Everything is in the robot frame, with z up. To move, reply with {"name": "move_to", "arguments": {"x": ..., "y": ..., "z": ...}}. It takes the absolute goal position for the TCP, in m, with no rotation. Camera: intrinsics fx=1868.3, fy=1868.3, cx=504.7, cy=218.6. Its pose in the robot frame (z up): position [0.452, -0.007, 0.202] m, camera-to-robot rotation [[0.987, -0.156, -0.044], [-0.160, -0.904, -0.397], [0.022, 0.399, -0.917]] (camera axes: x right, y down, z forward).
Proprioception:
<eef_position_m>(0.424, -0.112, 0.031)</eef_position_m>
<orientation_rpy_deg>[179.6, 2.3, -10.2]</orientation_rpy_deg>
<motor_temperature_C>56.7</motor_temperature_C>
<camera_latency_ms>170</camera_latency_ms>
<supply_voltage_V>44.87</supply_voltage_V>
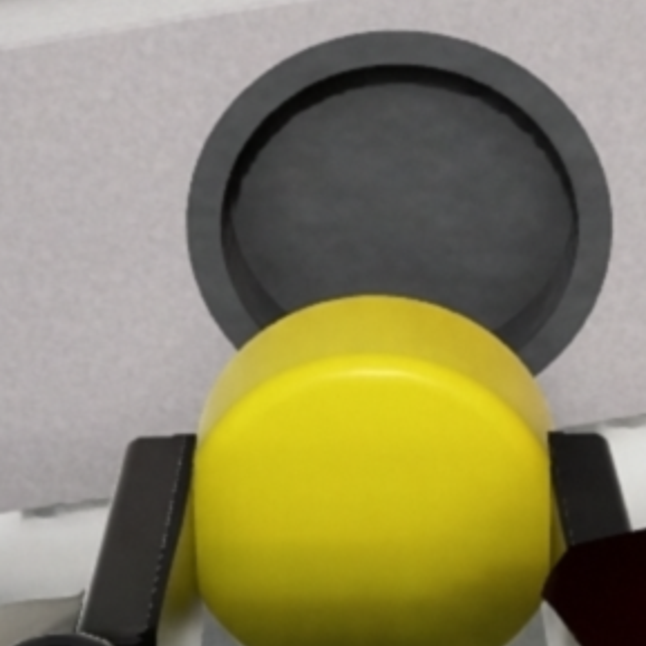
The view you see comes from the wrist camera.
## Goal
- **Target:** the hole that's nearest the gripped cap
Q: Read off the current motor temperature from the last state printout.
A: 56.7 C
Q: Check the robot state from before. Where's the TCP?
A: (0.424, -0.112, 0.031)
